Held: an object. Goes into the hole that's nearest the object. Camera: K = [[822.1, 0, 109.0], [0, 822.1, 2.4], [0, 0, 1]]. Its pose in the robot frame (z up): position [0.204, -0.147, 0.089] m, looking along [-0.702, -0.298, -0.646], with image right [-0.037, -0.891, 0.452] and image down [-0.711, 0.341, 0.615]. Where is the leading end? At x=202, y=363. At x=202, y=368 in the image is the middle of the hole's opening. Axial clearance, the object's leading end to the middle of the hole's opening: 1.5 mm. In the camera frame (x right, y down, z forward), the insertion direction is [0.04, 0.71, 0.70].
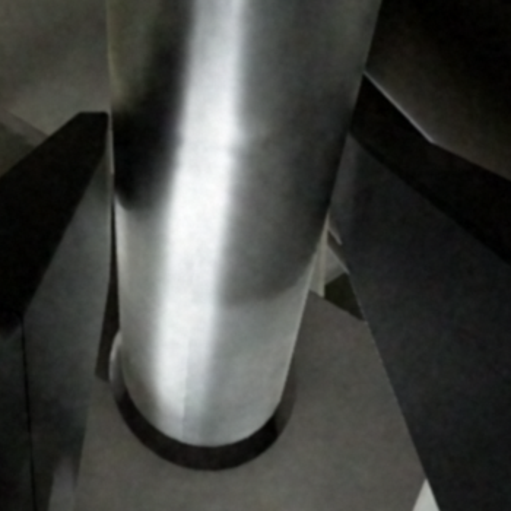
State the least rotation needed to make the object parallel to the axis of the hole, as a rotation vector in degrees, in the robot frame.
[0, -3, 2]
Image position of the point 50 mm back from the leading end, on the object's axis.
x=219, y=192
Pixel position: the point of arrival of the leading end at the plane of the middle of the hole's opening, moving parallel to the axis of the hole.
x=202, y=366
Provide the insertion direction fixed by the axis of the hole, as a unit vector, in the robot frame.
[-1.00, 0.00, 0.00]
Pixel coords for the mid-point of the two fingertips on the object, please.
x=202, y=149
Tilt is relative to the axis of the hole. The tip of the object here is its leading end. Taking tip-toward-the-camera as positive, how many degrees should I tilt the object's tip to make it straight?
-3.2 degrees
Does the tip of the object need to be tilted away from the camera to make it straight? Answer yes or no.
yes
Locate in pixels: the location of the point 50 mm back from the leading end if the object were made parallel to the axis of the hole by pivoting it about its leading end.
x=218, y=209
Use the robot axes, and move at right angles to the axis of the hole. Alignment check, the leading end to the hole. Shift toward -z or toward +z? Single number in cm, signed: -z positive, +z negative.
-0.03
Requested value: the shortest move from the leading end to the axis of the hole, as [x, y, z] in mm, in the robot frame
[0.0, 0.1, 0.3]
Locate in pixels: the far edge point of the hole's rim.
x=211, y=281
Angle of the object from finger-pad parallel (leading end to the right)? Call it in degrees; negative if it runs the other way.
0.1
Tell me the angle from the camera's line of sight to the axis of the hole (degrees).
21.7 deg
